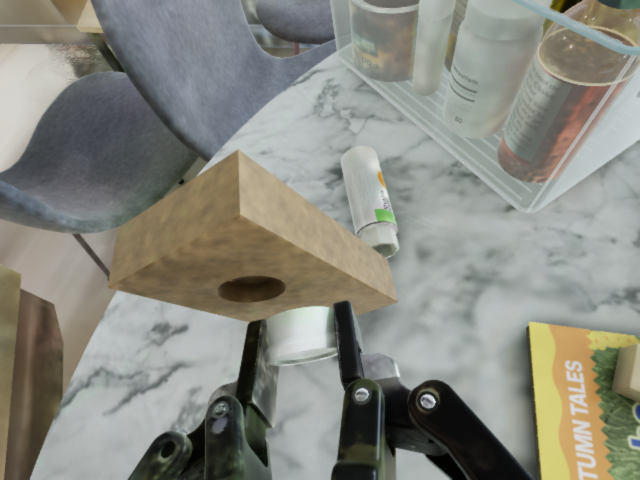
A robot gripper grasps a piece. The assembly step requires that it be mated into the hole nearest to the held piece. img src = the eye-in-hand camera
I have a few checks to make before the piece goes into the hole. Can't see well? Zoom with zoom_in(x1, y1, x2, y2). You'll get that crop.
zoom_in(140, 170, 400, 430)
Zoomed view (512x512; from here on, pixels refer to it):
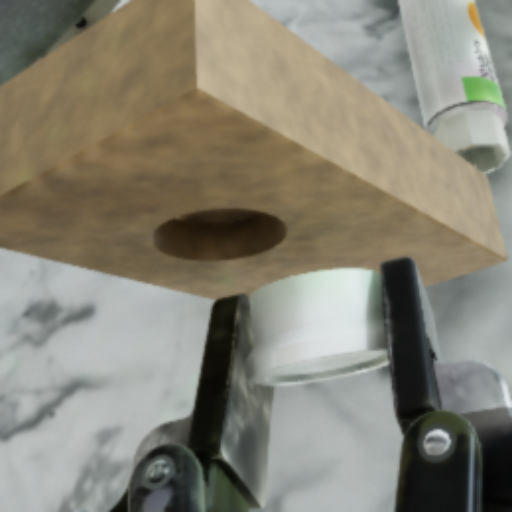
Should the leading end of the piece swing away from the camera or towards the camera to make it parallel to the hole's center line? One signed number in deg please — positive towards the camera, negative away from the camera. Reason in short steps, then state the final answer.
Leading end at (316, 288)
10 mm back along its center line: (323, 335)
If it were straight, that would be at (321, 335)
The difference has a component of 0.8 px away from the camera
At about 1.25 px/mm, that's 0.8 / 1.25 = 0.6 mm
Its rear end leans asin(0.6 / 10) = 3° that way, so its leading end points towards the camera
Answer: -3
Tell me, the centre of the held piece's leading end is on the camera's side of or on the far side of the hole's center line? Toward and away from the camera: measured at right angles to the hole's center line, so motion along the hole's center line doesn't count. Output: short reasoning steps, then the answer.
Leading end at (316, 288), hole at (220, 236)
Gap along the axis ≈ 16.4 mm
Pushed straight in, it lands at (308, 219)
Its miss has a component of 9.8 px towards the camera
Scale that way ≈ 1.7 px/mm
Offset = 9.8 / 1.7 = 5.8 mm
Answer: Camera's side
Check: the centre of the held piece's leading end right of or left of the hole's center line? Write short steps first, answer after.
Leading end at (316, 288), hole at (220, 236)
Gap along the axis ≈ 16.4 mm
Pushed straight in, it lands at (308, 219)
Its miss has a component of 89.2 px right
Scale that way ≈ 4.41 px/mm
Offset = 89.2 / 4.41 = 20.2 mm
Answer: Right
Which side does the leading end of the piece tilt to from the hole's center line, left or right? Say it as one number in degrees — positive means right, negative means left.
-3
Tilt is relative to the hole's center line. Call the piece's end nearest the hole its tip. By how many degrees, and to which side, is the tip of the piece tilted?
3° to the left
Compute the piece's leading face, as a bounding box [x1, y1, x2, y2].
[249, 268, 381, 307]
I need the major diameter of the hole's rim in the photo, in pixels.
136
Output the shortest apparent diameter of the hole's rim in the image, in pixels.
52
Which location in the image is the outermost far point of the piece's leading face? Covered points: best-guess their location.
(313, 304)
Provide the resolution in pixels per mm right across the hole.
4.4
